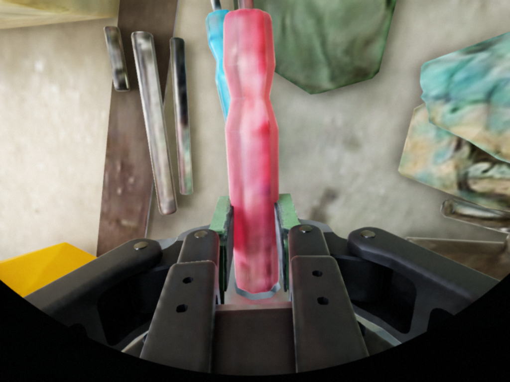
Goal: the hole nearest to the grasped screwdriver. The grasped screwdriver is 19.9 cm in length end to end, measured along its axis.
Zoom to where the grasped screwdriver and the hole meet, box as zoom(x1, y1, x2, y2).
zoom(200, 140, 400, 340)
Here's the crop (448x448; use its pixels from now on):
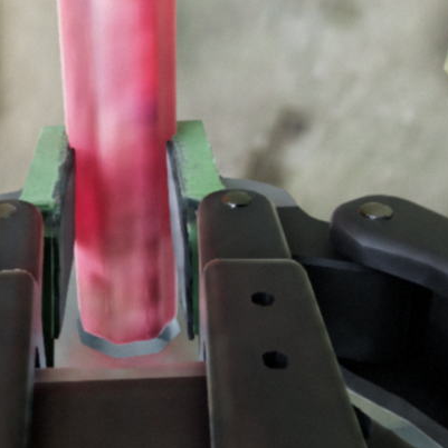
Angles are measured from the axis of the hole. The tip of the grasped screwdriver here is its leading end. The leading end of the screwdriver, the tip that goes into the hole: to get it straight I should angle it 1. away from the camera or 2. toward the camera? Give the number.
2
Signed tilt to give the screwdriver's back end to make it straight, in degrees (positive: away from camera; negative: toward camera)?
+4°
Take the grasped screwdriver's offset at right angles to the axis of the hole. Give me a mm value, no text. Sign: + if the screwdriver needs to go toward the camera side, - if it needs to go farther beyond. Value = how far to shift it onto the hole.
-1.6
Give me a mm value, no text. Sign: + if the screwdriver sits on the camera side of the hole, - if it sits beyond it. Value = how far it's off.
1.6
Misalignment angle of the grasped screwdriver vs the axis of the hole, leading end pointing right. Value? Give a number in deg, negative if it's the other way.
1
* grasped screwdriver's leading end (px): (127, 317)
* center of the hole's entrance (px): (127, 324)
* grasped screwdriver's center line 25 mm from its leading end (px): (123, 224)
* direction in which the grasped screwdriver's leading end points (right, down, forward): [0.04, 0.94, 0.33]
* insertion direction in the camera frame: [0.02, 0.97, 0.26]
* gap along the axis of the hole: 3.1 mm
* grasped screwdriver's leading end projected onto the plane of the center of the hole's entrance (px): (128, 328)
